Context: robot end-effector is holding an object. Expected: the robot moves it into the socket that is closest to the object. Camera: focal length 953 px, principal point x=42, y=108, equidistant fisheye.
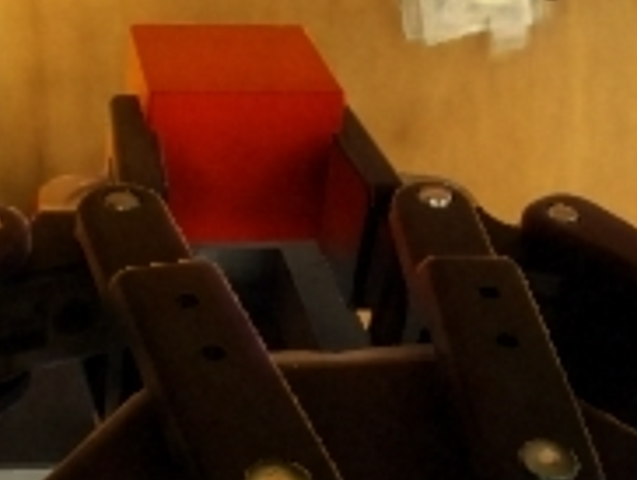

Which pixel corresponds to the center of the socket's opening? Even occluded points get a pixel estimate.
x=209, y=303

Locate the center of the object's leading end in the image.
x=220, y=196

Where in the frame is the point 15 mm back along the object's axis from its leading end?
x=227, y=123

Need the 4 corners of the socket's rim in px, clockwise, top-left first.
x=104, y=253, x=279, y=246, x=327, y=357, x=123, y=370

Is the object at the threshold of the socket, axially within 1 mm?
No

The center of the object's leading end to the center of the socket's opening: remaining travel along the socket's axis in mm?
17.2 mm

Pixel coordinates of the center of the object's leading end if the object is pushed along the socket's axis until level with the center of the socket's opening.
x=213, y=272

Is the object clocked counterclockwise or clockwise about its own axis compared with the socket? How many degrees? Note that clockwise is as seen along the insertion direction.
2 degrees clockwise

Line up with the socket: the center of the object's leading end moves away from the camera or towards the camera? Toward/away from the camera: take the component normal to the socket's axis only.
Towards

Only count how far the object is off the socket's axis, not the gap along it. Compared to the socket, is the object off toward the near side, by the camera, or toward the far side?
Toward the far side, 10.3 mm.

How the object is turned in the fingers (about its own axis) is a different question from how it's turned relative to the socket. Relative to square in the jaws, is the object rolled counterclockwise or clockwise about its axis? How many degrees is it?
0 degrees

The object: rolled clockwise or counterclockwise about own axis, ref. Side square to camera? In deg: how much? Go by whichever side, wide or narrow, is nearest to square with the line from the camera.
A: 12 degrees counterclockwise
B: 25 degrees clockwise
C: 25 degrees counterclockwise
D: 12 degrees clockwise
A
